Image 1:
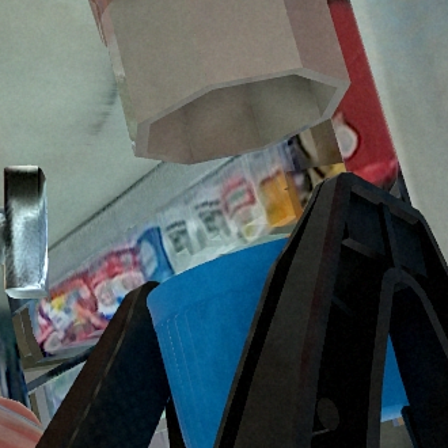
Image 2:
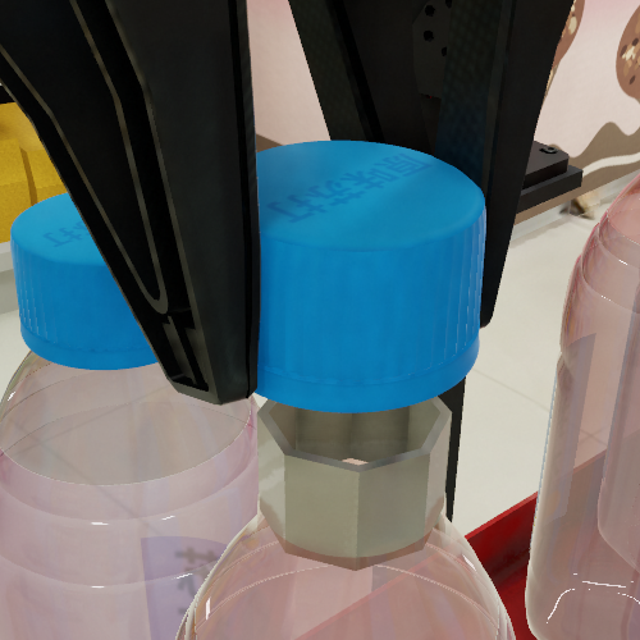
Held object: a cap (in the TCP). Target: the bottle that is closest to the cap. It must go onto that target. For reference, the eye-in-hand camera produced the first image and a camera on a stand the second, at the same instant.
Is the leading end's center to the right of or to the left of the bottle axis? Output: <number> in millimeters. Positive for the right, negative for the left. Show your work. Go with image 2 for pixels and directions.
Leading end at [348, 338], bottle at [355, 412]
Gap along the axis ≈ 16.0 mm
Pushed straight on, it lands at [345, 446]
Its miss has a component of 9.4 px to the left
Scale that way ≈ 7.75 px/mm
Offset = 9.4 / 7.75 = 1.2 mm
Final answer: -1.2
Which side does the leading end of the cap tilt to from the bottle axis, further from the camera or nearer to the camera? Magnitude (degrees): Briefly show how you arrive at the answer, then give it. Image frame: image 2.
If it were straight, the cap would be seen about 59° from end-on
It's seen about 59° from end-on
Its rear end leans 59 - 59 = 0°
Final answer: 0°
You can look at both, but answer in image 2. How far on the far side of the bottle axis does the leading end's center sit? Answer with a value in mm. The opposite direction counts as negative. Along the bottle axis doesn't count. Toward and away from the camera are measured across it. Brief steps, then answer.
Image 2: leading end at [348, 338], bottle at [355, 412]
Image 1: leading end at [277, 269], bottle at [240, 120]
Let g be the gap along the axis, d the offset away from image 2's camera, and s the offset to the right in image 2
s ≈ -1.2 mm
In image 2 it looks 8.8 mm out along the axis: 0.82 g + 0.57 d = 8.8
In image 1 it looks 17.7 mm out along the axis: 0.94 g - 0.33 d - 0.04 s = 17.7
Solving: g = 16.1 mm, d = -7.7 mm
Final answer: -7.7
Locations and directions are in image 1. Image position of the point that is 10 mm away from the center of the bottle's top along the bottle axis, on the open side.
[262, 204]
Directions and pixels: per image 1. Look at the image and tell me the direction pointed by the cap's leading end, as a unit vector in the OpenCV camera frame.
[-0.24, -0.95, 0.20]
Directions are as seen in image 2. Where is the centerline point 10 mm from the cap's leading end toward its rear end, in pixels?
[349, 263]
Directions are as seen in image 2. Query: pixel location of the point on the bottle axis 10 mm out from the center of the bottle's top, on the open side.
[357, 348]
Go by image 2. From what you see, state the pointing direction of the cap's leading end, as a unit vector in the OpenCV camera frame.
[-0.09, 0.85, 0.52]
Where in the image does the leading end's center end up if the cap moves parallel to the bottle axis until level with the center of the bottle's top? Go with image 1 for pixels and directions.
[243, 142]
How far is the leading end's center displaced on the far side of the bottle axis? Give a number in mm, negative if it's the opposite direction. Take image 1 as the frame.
7.7
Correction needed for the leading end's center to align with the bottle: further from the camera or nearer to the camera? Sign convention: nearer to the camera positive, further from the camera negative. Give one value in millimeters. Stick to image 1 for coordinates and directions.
7.7
